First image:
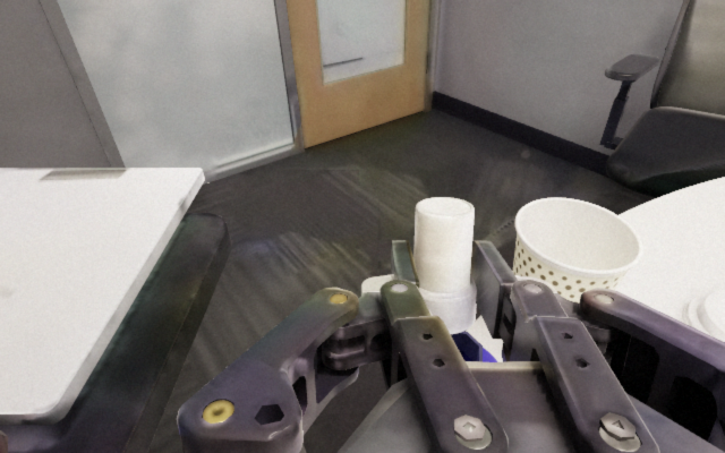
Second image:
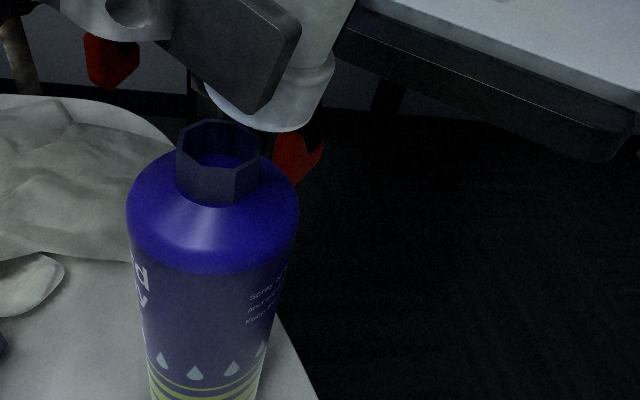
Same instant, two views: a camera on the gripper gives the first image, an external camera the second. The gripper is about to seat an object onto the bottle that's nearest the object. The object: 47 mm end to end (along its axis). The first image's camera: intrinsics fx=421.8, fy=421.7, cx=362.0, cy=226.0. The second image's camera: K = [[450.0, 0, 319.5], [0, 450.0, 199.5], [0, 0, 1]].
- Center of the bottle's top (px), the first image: (455, 350)
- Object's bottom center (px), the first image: (439, 313)
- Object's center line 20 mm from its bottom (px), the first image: (441, 270)
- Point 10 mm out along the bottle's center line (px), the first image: (458, 334)
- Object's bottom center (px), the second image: (260, 90)
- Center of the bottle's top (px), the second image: (219, 143)
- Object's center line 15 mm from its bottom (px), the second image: (280, 41)
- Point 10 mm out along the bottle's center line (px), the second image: (221, 112)
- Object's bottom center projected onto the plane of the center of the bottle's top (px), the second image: (254, 140)
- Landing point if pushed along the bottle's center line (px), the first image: (436, 338)

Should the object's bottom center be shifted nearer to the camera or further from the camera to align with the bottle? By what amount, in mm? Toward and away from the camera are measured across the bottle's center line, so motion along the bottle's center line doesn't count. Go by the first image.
Nearer, 4.0 mm

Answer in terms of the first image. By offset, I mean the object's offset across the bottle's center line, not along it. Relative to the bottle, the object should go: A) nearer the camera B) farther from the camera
A

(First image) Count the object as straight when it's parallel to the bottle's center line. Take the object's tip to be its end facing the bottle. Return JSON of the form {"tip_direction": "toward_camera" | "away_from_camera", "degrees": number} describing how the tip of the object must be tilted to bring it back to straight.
{"tip_direction": "away_from_camera", "degrees": 13}

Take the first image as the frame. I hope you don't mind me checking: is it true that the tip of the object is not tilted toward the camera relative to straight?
No

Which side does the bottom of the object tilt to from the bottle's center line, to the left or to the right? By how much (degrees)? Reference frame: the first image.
Right, 3 degrees

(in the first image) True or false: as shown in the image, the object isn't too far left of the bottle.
False

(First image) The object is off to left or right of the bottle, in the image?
Left
